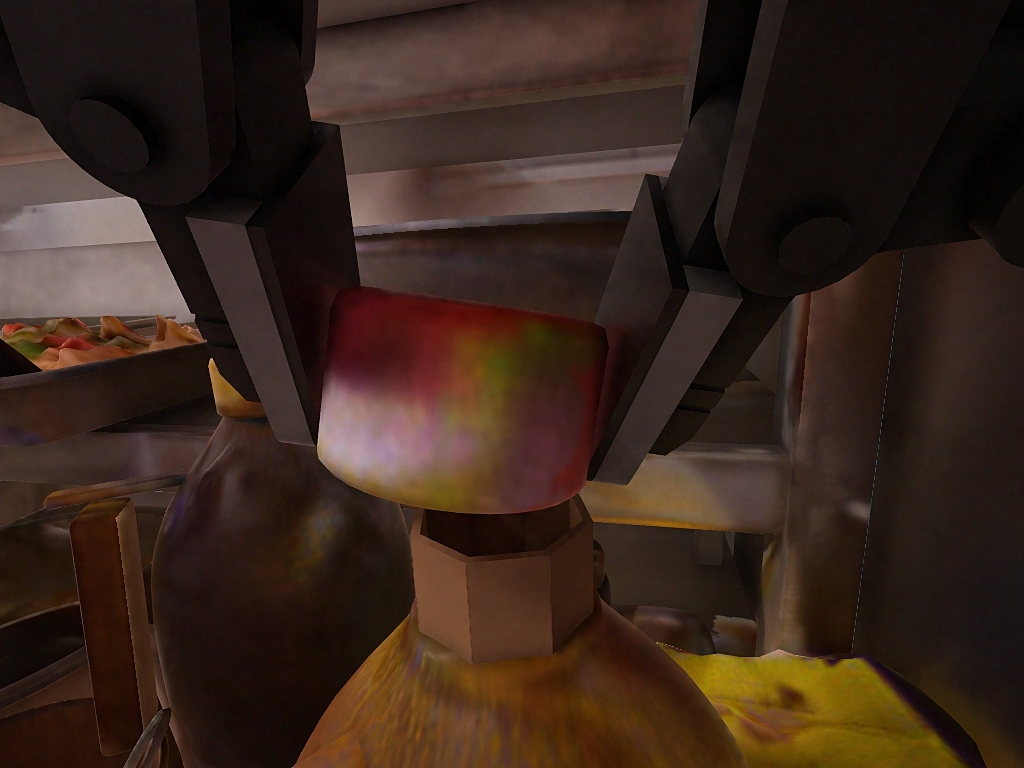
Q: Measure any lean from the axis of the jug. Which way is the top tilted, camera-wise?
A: Away from the camera.
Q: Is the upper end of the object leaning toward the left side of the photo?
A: No
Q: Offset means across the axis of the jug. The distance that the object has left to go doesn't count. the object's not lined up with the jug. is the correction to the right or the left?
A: to the right
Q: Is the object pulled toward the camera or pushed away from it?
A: pulled
